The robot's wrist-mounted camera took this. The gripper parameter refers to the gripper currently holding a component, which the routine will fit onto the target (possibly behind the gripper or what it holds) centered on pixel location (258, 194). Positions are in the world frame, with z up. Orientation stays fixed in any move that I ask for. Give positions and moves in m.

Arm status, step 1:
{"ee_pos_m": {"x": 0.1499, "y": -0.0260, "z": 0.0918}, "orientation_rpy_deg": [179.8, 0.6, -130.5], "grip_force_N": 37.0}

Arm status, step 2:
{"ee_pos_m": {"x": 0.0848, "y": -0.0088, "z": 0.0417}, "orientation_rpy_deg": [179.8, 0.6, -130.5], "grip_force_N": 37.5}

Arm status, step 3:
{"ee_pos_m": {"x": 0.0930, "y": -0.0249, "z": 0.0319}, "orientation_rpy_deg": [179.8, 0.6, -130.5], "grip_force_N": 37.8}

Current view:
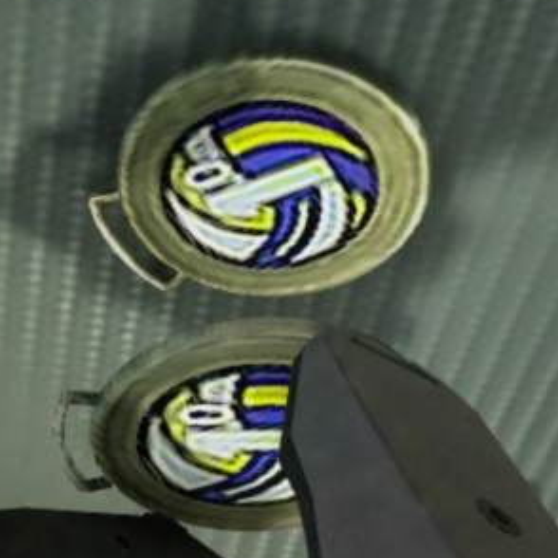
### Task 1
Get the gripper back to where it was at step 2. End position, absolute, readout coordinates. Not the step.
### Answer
{"x": 0.0848, "y": -0.0088, "z": 0.0417}
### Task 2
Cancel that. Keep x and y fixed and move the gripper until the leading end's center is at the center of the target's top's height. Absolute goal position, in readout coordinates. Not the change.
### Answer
{"x": 0.0930, "y": -0.0249, "z": 0.0023}
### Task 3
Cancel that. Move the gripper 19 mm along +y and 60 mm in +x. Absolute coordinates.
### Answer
{"x": 0.1530, "y": -0.0059, "z": 0.0319}
